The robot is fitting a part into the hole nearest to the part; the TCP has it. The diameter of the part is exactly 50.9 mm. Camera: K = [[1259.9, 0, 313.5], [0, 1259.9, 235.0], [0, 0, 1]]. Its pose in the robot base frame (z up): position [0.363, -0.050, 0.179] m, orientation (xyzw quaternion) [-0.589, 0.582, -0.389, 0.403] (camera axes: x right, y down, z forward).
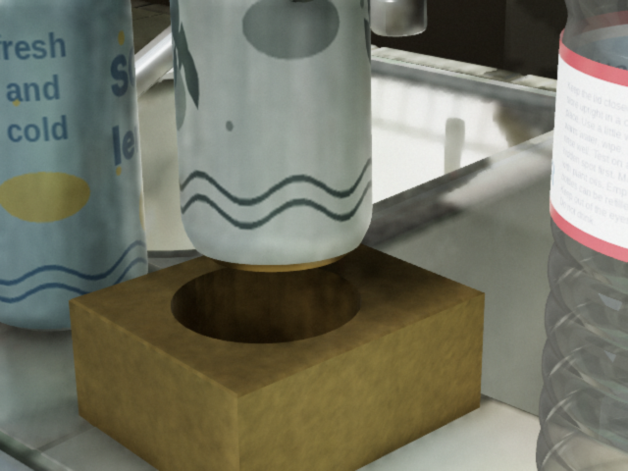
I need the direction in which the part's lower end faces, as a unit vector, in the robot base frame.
[-0.11, -0.01, -0.99]
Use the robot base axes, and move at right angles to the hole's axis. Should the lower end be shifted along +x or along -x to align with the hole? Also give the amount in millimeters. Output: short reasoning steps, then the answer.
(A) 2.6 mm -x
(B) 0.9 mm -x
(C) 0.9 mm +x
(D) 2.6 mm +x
Move right ≈ -3.5 mm, along [0.06, -1.00, 0.00]
Move farther from the camera ≈ -2.4 mm, along [1.00, 0.06, 0.00]
x: -3.5 × 0.06 + -2.4 × 1.0 = -2.6 mm
=> A
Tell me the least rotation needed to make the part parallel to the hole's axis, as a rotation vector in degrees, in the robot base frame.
[1, -6, 0]
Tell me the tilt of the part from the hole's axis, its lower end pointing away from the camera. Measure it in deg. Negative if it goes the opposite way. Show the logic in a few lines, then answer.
Lower end at (278, 251)
50 mm back along its center line: (272, 65)
If it were straight, that would be at (273, 70)
The difference has a component of 5.5 px farther from the camera
At about 0.97 px/mm, that's 5.5 / 0.97 = 5.7 mm
Its tail end leans asin(5.7 / 50) = 7° that way, so its lower end points closer to the camera
=> -7
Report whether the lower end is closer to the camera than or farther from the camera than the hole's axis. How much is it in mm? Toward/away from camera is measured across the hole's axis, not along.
farther, 2.4 mm
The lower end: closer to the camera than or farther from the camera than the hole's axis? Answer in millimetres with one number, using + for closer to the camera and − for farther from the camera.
-2.4
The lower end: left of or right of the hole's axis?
right
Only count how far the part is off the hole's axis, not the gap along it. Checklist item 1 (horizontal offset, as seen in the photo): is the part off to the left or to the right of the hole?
Right
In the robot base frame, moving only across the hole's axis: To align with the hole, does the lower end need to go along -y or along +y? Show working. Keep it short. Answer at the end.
Move right ≈ -3.5 mm, along [0.06, -1.00, 0.00]
Move farther from the camera ≈ -2.4 mm, along [1.00, 0.06, 0.00]
y: -3.5 × -1.0 + -2.4 × 0.06 = 3.4 mm
=> +y
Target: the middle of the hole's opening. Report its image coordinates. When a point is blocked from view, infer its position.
(266, 300)
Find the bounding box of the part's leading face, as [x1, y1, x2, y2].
[201, 231, 353, 274]
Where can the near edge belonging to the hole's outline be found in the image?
(266, 343)
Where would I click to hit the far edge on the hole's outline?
(265, 263)
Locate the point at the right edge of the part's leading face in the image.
(354, 249)
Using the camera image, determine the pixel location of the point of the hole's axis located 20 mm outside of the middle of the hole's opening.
(264, 231)
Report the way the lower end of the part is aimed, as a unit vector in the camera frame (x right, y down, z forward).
[0.02, 0.96, 0.26]
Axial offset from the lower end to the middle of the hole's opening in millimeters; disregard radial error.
13.2 mm
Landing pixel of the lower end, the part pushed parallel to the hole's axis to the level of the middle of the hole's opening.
(279, 296)
